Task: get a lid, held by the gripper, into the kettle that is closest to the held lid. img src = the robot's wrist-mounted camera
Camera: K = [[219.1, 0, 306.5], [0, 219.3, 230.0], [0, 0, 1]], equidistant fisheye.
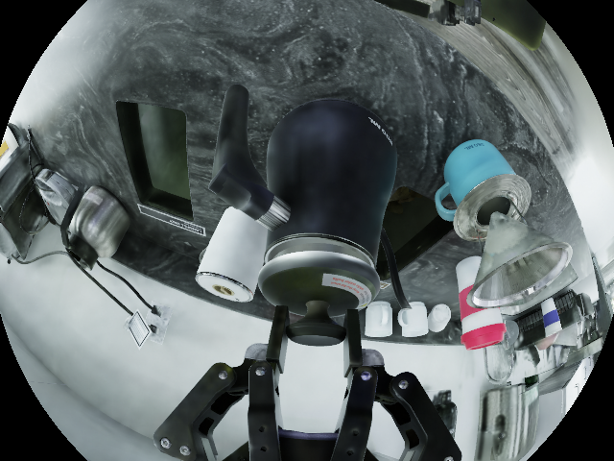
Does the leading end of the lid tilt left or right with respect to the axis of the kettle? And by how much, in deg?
Left, 4°
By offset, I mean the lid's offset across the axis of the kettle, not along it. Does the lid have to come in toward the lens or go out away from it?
out
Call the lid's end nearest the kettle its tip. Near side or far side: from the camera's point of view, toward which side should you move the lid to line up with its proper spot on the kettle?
Far side
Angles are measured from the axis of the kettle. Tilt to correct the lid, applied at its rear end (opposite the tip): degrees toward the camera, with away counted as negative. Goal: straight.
-3°
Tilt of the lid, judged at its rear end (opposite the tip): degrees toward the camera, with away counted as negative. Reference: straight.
3°
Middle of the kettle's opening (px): [319, 271]
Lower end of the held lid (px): [319, 273]
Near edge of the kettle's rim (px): [322, 239]
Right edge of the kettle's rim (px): [370, 276]
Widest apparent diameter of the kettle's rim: 105 px
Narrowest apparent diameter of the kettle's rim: 52 px
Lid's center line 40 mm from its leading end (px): [316, 329]
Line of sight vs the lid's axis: 59°
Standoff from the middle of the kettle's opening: 4.1 mm
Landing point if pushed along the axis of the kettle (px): [320, 268]
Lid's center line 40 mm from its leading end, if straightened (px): [311, 329]
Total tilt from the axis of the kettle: 5°
